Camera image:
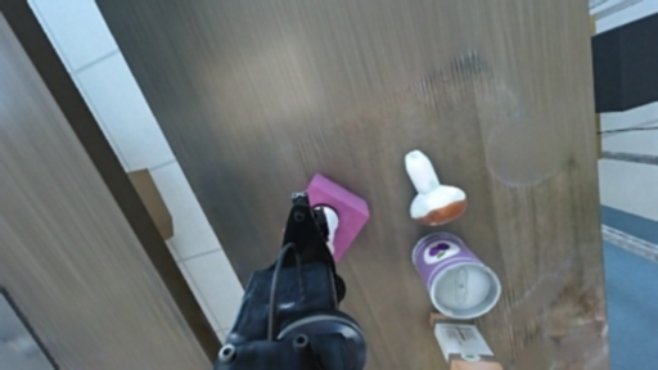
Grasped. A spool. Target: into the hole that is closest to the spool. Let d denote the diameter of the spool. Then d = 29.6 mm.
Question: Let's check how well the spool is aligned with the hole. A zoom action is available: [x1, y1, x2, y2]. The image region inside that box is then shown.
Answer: [240, 140, 370, 270]
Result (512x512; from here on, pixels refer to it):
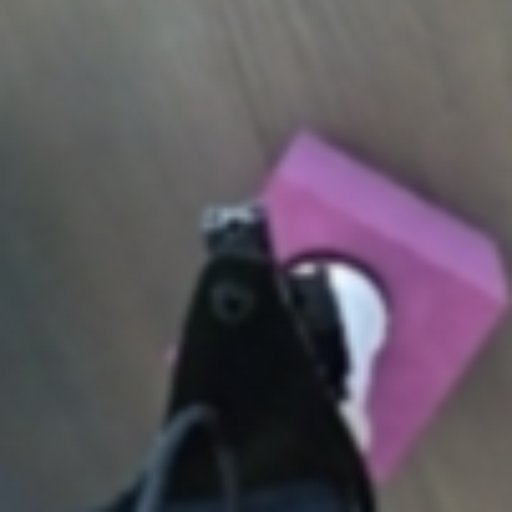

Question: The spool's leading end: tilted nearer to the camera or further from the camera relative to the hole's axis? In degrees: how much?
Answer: 4 degrees nearer
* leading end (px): (327, 316)
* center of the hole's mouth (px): (324, 311)
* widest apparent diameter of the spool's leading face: 118 px
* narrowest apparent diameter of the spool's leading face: 104 px
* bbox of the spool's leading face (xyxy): [269, 262, 386, 368]
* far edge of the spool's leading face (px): (314, 366)
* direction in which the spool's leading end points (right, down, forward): [0.11, -0.32, 0.94]

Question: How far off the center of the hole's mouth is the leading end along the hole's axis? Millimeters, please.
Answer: Hard to tell from this far: about 0 to 15 mm. A closer look would help.
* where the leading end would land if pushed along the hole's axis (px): (328, 311)
